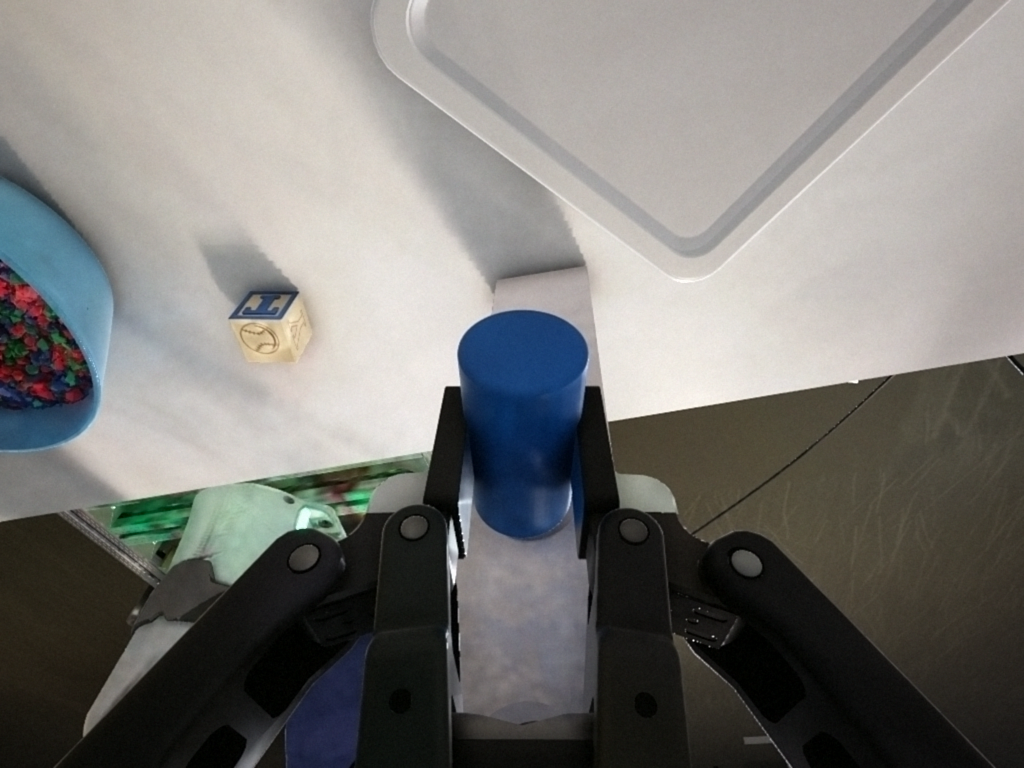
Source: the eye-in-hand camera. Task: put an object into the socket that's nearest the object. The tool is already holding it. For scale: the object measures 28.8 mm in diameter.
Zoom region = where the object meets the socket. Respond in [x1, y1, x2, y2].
[260, 210, 740, 690]
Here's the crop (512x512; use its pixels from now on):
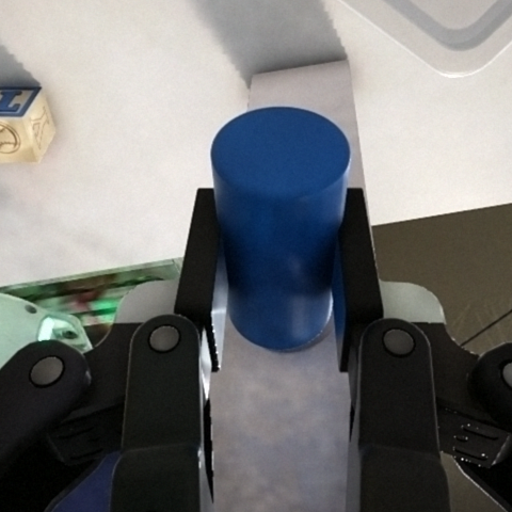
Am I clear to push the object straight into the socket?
Not yet. Swing the object's rear end 10° to the left and 6° away from the viewer, pivoting on its leading end. Move the object 3.0 mm to the right and 11.3 mm away from the viewer. Then guide it straight in.
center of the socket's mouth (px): [290, 307]
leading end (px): [279, 304]
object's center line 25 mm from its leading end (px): [279, 247]
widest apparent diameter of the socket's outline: 102 px
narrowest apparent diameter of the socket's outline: 83 px
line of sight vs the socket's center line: 37°
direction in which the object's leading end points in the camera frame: [0.01, 0.72, 0.69]
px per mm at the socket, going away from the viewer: 2.6
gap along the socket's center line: 17.4 mm
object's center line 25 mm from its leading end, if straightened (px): [260, 244]
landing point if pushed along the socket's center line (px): [290, 339]
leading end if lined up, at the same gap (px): [280, 271]
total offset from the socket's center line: 11.7 mm
